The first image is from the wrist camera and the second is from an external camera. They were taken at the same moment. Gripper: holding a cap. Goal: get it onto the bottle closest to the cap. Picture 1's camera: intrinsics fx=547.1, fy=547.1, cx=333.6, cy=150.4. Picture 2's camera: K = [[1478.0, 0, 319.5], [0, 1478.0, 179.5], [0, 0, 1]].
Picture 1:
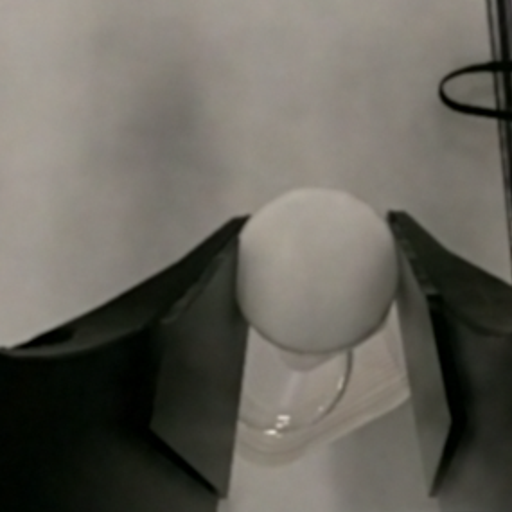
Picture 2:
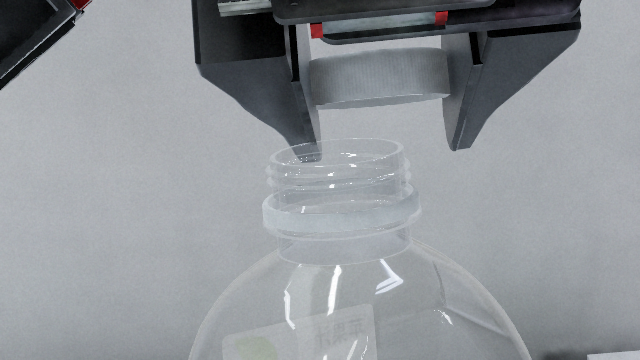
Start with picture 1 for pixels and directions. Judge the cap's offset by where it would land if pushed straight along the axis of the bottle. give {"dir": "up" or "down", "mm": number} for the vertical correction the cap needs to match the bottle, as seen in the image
{"dir": "down", "mm": 23}
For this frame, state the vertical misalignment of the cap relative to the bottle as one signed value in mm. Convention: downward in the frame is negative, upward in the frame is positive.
+23 mm
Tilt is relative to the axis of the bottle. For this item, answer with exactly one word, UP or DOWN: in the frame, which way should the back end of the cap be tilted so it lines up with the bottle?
DOWN
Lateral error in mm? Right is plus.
12 mm
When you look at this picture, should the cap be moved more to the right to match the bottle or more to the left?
left
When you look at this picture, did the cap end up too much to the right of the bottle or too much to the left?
right
